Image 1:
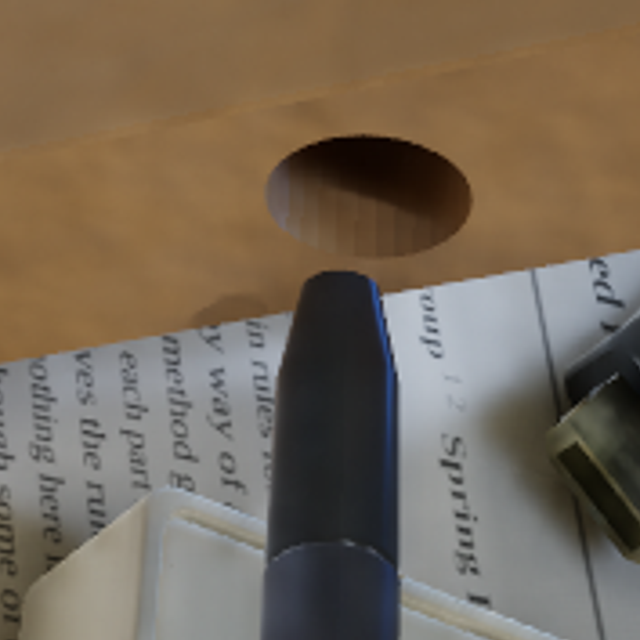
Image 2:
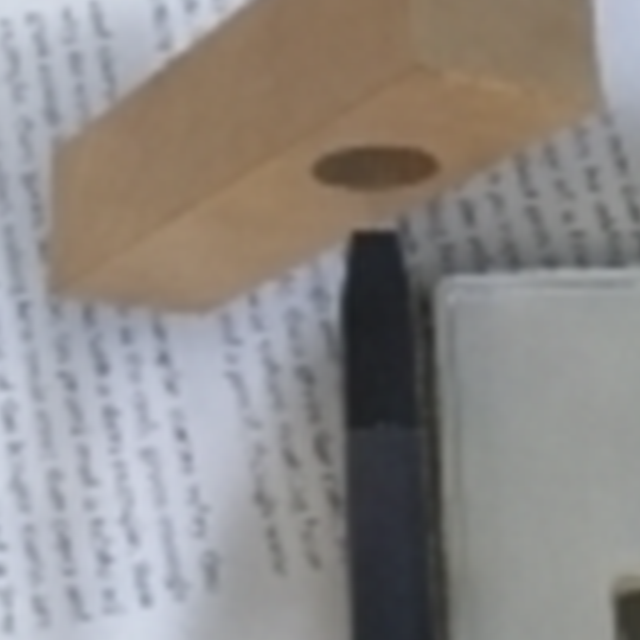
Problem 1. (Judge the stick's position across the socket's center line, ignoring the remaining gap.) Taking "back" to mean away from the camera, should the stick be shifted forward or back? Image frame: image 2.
forward

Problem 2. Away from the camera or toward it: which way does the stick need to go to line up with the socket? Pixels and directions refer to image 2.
toward
